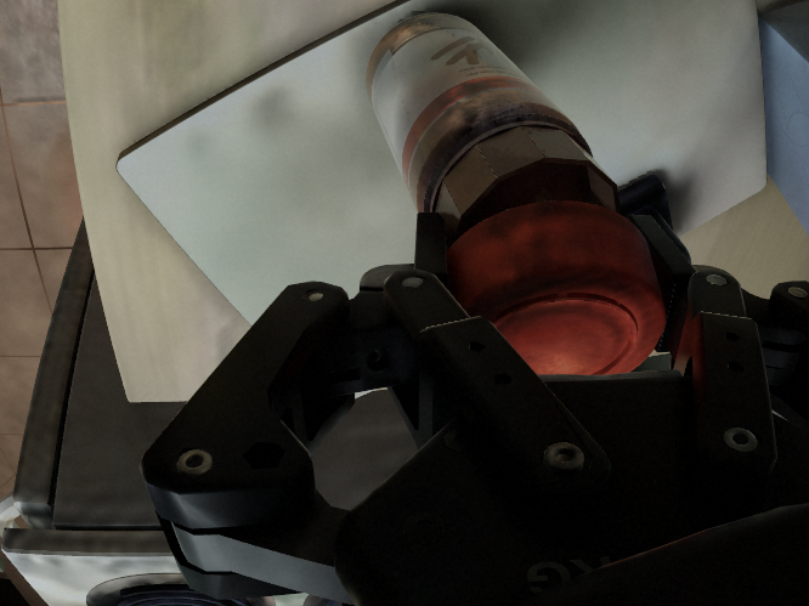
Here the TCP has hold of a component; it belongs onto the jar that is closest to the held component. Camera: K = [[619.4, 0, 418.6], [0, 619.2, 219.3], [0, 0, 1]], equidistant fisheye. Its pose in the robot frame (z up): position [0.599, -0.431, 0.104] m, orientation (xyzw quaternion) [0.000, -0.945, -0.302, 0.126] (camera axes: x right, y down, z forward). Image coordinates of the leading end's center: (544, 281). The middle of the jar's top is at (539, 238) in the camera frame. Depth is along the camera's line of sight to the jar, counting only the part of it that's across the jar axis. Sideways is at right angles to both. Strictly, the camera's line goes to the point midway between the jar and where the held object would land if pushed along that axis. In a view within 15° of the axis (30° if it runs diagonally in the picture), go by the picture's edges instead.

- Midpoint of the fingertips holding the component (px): (531, 242)
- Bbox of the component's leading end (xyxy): [435, 199, 649, 343]
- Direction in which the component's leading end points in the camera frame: [0.00, -0.69, 0.72]
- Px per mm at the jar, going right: 3.8
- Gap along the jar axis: 10 mm
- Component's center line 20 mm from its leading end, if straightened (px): (576, 336)
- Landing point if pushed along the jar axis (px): (529, 256)

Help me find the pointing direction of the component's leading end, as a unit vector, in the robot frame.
[-0.22, -0.15, -0.96]

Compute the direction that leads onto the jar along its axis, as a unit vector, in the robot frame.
[0.00, 0.00, -1.00]

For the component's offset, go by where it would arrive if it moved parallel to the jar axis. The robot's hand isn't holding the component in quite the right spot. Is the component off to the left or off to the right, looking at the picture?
It's off to the left.

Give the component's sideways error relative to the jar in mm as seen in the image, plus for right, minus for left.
-5 mm

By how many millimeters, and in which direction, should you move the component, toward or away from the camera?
4 mm toward the camera

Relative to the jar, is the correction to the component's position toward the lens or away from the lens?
Toward the lens

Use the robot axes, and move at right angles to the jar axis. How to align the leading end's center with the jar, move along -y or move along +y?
-y

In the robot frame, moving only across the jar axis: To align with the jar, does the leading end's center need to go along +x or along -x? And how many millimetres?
-x, 2 mm
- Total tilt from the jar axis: 16 deg
